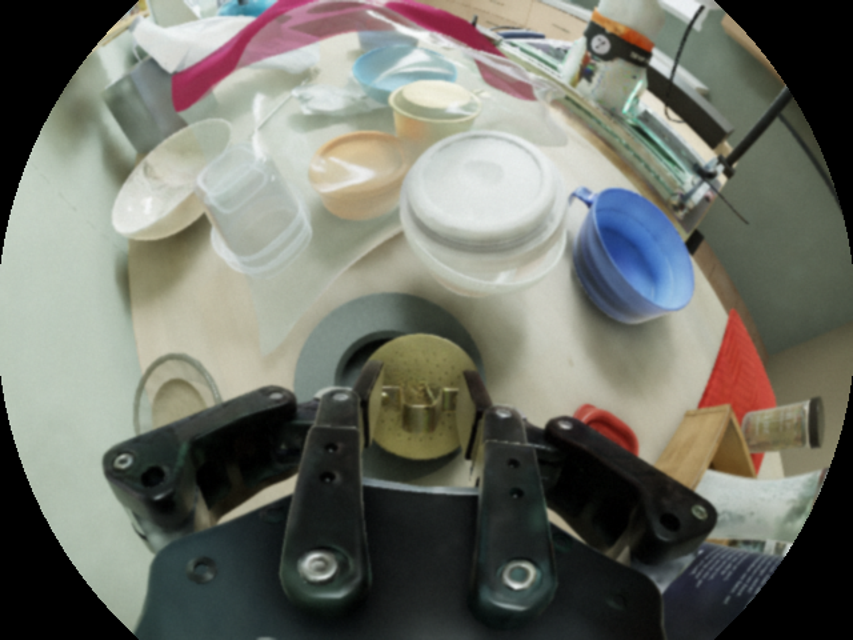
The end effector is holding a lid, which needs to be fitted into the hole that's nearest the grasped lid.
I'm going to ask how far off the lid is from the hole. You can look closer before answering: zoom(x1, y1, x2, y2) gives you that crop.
zoom(350, 270, 610, 530)
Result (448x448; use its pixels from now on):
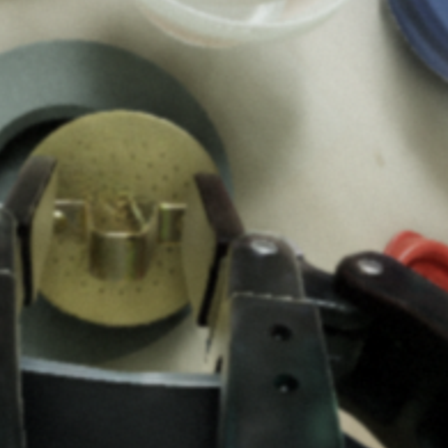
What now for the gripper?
Swing the lid's back end 13.8° up in the image, pivoting on its bottom. Shift the lid 16 mm left and 9 mm up in the image. Then slide it straight in.
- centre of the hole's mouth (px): (65, 196)
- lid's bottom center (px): (120, 221)
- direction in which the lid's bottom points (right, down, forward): [-0.04, 0.09, 0.99]
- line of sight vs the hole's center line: 7.5°
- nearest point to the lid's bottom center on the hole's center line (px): (60, 185)
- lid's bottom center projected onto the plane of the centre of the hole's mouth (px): (116, 226)
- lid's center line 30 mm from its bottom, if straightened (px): (128, 211)
